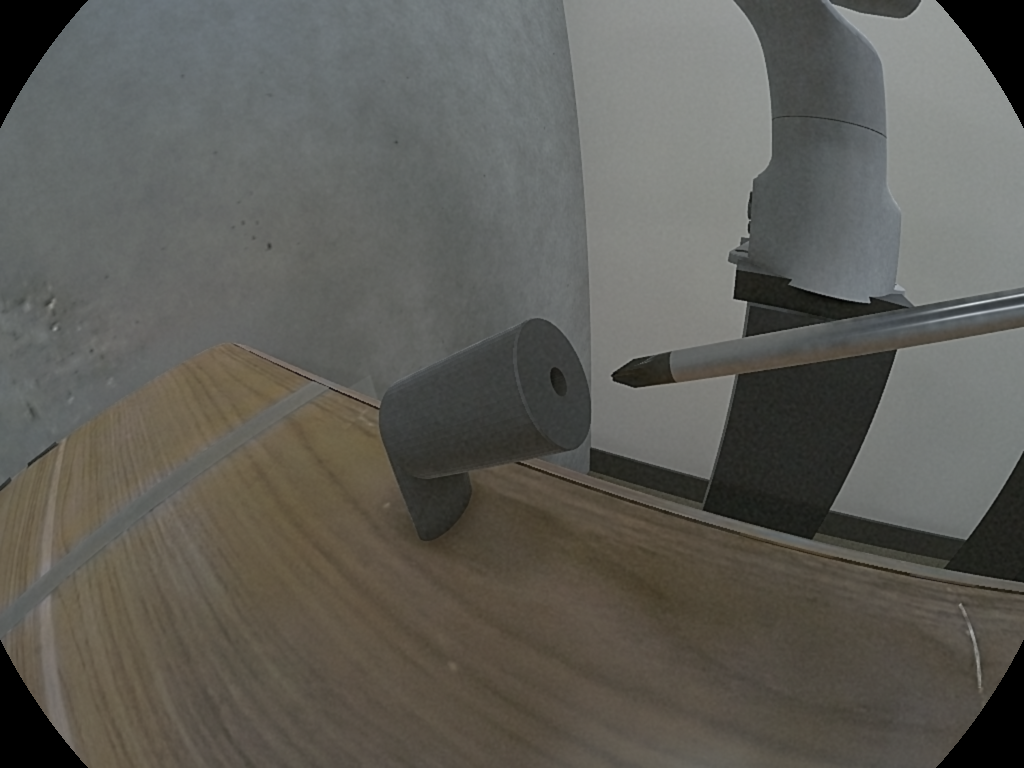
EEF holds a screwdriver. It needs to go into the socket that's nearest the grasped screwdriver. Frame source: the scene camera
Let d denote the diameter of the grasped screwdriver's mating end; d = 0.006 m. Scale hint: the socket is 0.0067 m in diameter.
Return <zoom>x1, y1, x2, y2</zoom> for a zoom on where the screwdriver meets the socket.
<zoom>500, 250, 750, 500</zoom>
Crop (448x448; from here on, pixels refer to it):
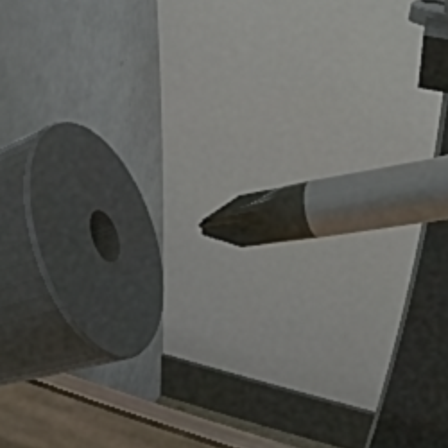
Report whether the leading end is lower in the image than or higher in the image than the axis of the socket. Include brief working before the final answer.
Leading end at (202, 227), socket at (105, 236)
Gap along the axis ≈ 11.9 mm
Pushed straight in, it lands at (114, 255)
Its miss has a component of 20.9 px down in the image
Scale that way ≈ 8.26 px/mm
Offset = 20.9 / 8.26 = 2.5 mm
Final answer: Lower
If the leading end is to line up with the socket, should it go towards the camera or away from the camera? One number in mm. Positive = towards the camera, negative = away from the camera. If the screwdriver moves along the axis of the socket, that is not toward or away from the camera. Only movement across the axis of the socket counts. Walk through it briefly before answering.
Leading end at (202, 227), socket at (105, 236)
Gap along the axis ≈ 11.9 mm
Pushed straight in, it lands at (114, 255)
Its miss has a component of 3.1 px away from the camera
Scale that way ≈ 3.83 px/mm
Offset = 3.1 / 3.83 = 0.8 mm
Final answer: 0.8
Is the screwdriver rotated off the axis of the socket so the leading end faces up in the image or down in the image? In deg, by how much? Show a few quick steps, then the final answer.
Leading end at (202, 227)
20 mm back along its center line: (368, 200)
If it were straight, that would be at (368, 172)
The difference has a component of 25.1 px down in the image
At about 9.8 px/mm, that's 25.1 / 9.8 = 2.6 mm
Its rear end leans asin(2.6 / 20) = 7° that way, so its leading end points up in the image
Final answer: Up, 7 degrees
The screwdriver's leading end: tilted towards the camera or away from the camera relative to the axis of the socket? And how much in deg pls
Away, 10 degrees
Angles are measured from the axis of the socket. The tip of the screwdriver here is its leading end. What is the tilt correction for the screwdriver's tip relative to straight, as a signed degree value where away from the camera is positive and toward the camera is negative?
-10°
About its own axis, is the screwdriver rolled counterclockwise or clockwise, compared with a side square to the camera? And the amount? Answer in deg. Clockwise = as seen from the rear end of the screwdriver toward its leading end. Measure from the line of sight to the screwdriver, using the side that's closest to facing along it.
Counterclockwise, 23 degrees
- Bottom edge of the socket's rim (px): (113, 262)
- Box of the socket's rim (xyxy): [90, 210, 119, 262]
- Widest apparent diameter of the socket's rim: 55 px
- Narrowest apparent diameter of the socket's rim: 25 px
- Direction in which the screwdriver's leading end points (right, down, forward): [-0.70, 0.12, 0.70]
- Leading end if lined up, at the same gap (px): (193, 206)
